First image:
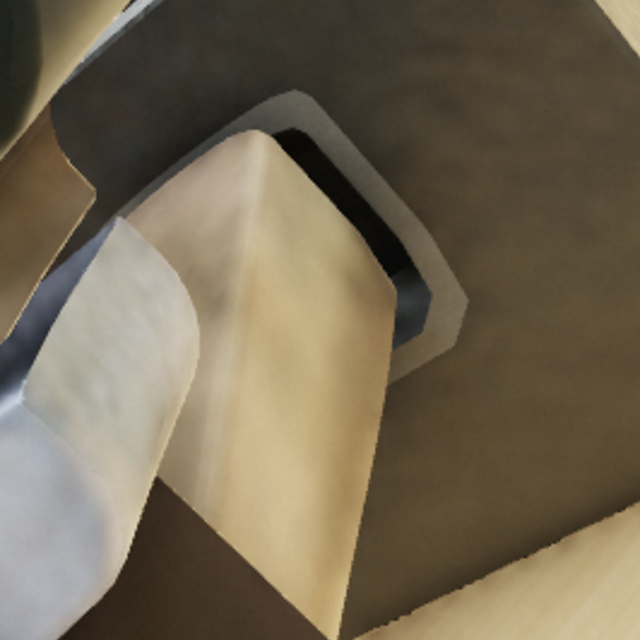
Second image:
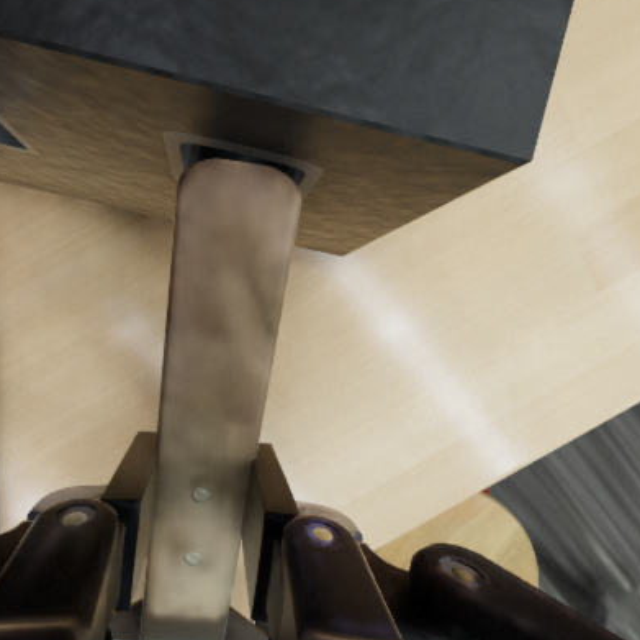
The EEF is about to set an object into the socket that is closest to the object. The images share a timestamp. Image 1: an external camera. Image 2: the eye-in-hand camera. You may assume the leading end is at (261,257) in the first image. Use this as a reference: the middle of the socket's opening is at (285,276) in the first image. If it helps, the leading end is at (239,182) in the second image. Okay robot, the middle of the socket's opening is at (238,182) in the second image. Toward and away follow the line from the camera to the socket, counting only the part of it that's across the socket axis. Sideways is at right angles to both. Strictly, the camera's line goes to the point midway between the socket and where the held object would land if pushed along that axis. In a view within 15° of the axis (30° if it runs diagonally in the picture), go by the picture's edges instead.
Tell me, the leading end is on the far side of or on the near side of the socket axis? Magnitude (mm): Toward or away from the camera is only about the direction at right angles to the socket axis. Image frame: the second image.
3.8 mm to the near side

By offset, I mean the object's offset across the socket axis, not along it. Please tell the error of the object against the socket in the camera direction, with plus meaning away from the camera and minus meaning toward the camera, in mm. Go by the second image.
-3.8 mm

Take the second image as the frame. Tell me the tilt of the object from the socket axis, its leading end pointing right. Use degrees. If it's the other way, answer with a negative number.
-4

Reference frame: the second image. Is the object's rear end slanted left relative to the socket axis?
no

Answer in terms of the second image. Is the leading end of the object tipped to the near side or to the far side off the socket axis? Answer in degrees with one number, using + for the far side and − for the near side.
0

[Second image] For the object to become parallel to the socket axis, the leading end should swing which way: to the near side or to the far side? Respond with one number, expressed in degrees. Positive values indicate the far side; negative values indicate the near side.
0

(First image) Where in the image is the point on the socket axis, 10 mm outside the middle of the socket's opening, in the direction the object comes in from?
(264,324)

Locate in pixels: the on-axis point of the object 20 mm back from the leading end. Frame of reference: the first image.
(223,353)

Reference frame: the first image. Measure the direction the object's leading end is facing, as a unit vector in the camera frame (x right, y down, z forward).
[0.15, -0.44, 0.88]

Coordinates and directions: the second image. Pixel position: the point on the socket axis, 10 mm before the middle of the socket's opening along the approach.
(230,224)

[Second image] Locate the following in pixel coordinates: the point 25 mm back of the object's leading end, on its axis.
(226,290)

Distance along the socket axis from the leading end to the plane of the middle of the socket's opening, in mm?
1.4 mm

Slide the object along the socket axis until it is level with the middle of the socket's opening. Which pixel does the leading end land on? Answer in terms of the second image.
(240,176)

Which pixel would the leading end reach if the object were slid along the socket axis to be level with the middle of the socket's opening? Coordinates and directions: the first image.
(264,251)
